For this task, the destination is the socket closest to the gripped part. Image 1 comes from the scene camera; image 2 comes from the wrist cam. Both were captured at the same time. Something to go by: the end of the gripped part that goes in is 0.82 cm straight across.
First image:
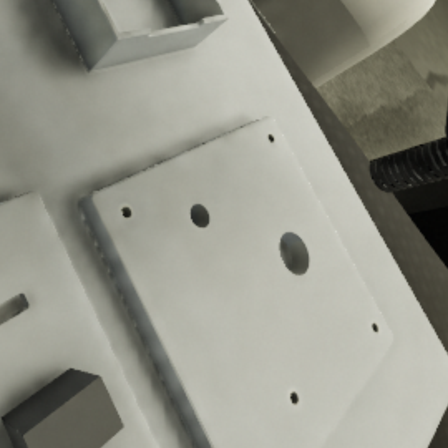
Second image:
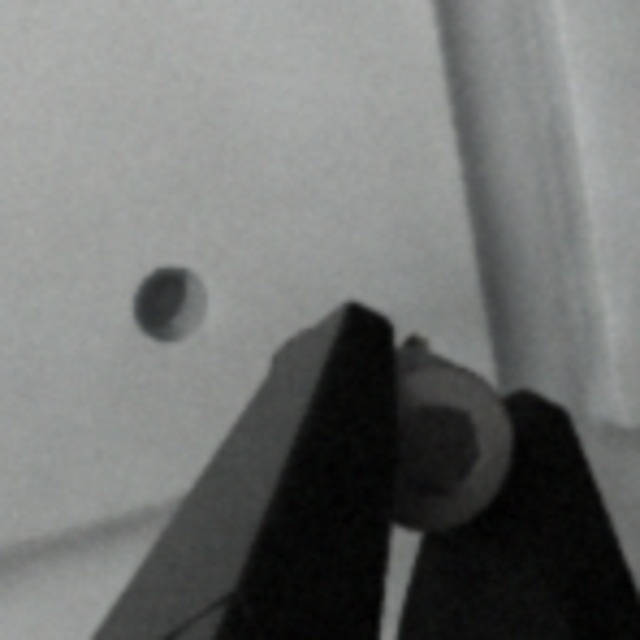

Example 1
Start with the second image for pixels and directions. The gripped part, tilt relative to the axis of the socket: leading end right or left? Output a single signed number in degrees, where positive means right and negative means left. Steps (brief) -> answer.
Leading end at (311, 372)
20 mm back along its center line: (397, 425)
If it were straight, that would be at (395, 425)
The difference has a component of 1.5 px right
At about 11.77 px/mm, that's 1.5 / 11.77 = 0.1 mm
Its tail end leans asin(0.1 / 20) = 0° that way
Answer: 0

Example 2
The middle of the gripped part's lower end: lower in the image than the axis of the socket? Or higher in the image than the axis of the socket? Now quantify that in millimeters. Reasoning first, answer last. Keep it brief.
Leading end at (311, 372), socket at (171, 304)
Gap along the axis ≈ 54.9 mm
Pushed straight in, it lands at (153, 274)
Its miss has a component of 31.5 px up in the image
Scale that way ≈ 8.45 px/mm
Offset = 31.5 / 8.45 = 3.7 mm
Answer: 3.7 mm higher

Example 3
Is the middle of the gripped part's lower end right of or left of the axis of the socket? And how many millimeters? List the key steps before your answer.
Leading end at (311, 372), socket at (171, 304)
Gap along the axis ≈ 54.9 mm
Pushed straight in, it lands at (153, 274)
Its miss has a component of 18.4 px left
Scale that way ≈ 8.3 px/mm
Offset = 18.4 / 8.3 = 2.2 mm
Answer: 2.2 mm left

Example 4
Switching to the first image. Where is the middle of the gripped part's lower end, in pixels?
(379, 177)

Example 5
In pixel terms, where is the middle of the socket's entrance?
(200, 215)

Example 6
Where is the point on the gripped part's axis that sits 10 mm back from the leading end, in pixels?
(432, 162)

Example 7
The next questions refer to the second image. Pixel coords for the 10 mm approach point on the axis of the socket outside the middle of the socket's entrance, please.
(195, 320)

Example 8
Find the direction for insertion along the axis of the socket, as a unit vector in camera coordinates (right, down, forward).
[-0.31, -0.11, 0.95]

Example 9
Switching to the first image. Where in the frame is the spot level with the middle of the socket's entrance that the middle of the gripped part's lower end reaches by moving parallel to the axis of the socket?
(207, 224)

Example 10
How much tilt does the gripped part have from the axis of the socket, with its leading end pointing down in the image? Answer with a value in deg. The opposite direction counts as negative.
0
